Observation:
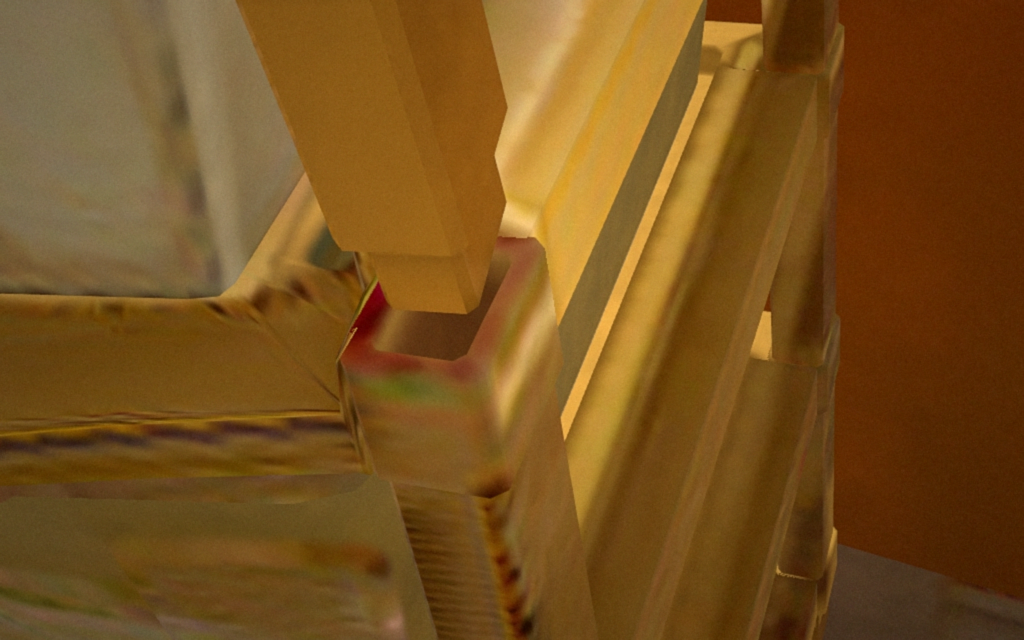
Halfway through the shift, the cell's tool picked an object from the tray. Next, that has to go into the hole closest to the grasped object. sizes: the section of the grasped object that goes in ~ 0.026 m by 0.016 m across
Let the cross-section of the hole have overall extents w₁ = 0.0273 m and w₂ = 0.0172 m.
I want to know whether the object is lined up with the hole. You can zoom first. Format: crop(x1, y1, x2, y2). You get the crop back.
crop(200, 0, 820, 620)
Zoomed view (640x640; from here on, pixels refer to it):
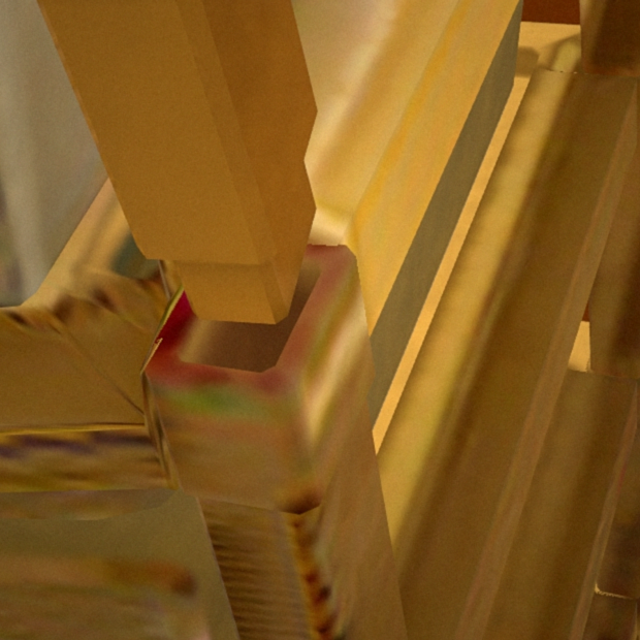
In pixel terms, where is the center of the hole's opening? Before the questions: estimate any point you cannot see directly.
(251, 309)
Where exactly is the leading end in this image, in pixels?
(255, 258)
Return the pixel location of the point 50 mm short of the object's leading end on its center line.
(181, 27)
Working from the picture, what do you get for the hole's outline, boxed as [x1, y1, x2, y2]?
[170, 250, 327, 375]
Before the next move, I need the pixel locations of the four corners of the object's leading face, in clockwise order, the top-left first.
(227, 196), (318, 200), (285, 324), (189, 318)
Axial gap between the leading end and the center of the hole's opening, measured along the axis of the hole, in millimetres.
5.0 mm
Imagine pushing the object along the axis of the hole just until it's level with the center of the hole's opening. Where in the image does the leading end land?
(260, 281)
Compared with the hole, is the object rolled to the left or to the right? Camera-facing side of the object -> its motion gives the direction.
Right
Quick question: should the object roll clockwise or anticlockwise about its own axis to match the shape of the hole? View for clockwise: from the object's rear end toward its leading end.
Clockwise
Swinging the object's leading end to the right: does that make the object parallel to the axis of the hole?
No
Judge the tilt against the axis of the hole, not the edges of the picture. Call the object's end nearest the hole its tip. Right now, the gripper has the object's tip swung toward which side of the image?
Right
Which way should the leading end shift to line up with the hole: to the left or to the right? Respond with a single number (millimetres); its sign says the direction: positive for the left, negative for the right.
2.5
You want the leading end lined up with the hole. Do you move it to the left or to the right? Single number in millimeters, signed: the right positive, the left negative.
-2.5
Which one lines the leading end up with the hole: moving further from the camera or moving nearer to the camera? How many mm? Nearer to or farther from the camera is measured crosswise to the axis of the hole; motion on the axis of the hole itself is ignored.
Nearer, 6.5 mm
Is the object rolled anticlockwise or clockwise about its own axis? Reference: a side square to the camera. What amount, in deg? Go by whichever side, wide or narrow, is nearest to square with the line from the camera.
Clockwise, 27 degrees
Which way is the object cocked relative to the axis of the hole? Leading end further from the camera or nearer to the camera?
Further
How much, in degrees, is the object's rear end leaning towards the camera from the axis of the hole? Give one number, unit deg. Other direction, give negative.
9
